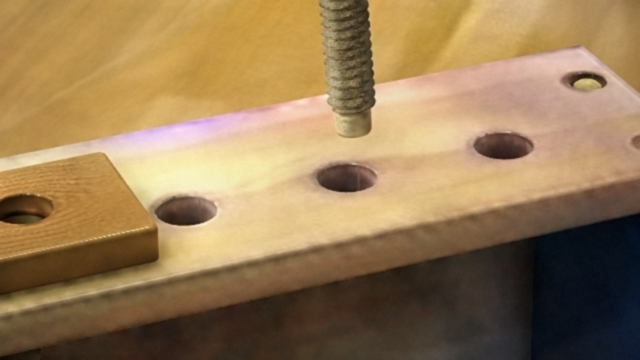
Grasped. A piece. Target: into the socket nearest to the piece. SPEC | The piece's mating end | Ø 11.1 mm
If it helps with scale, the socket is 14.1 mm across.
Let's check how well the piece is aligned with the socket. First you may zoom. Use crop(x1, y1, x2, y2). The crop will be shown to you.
crop(240, 0, 500, 260)
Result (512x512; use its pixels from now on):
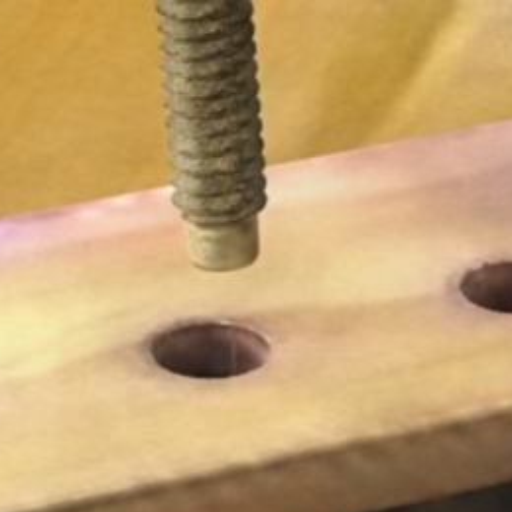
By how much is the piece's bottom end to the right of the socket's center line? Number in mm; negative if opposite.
2
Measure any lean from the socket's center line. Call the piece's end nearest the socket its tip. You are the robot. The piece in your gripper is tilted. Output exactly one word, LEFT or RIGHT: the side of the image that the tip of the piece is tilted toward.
RIGHT
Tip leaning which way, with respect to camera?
Toward the camera.
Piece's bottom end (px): (224, 259)
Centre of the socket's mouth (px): (211, 349)
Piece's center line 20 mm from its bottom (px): (212, 104)
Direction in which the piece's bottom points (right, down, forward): [0.08, 0.90, 0.43]
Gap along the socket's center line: 11 mm
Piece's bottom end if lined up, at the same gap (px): (210, 265)
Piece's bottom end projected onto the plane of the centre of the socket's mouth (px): (225, 342)
